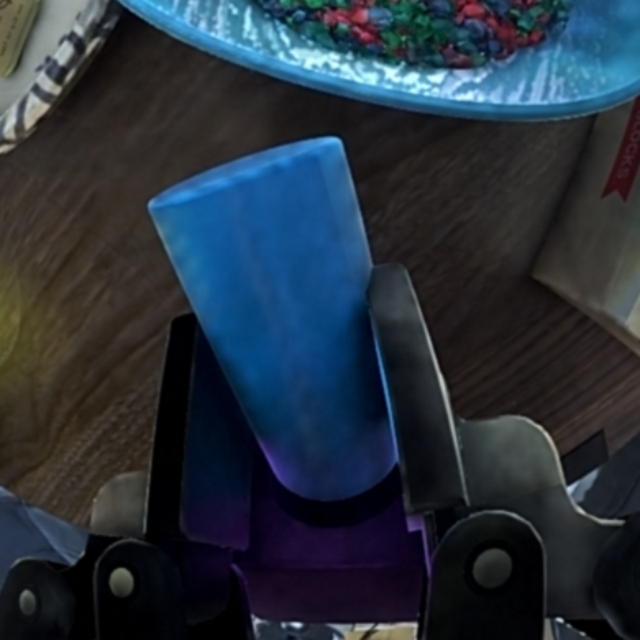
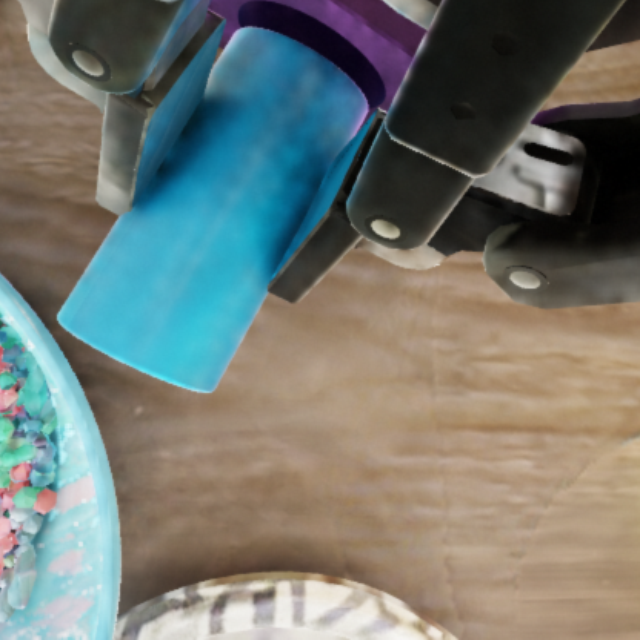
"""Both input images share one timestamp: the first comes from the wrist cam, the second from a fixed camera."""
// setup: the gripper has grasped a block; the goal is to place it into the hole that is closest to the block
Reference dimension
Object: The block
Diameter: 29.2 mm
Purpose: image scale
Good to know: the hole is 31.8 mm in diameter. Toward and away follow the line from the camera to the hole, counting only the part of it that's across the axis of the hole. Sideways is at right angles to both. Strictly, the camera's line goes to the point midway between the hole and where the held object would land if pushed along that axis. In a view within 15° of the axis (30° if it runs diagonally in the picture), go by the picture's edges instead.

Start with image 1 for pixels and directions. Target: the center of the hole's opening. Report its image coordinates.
[338, 462]
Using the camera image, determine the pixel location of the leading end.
[336, 445]
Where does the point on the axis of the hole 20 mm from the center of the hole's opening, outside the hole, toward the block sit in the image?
[318, 400]
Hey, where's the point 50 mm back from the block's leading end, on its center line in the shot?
[262, 225]
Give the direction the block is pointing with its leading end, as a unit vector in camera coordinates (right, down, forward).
[0.30, 0.80, 0.52]
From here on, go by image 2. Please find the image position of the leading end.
[302, 73]
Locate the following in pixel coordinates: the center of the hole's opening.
[311, 58]
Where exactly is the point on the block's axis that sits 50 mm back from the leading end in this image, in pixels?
[166, 304]
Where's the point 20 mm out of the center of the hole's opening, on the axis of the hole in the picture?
[258, 144]
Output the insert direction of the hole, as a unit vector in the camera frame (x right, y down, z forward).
[0.45, -0.85, 0.29]
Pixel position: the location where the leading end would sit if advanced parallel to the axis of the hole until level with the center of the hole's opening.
[308, 63]
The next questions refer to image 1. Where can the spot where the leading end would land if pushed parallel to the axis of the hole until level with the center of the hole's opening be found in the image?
[338, 452]
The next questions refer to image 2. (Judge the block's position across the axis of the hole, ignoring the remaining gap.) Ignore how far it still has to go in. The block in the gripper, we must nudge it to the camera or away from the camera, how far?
To the camera, 3 mm.
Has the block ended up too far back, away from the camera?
Yes
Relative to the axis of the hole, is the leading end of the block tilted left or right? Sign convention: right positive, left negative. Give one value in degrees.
-1.2
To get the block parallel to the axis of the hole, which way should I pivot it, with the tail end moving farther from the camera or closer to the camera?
Closer
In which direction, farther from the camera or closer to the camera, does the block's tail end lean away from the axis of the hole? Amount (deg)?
Farther, 2.6°
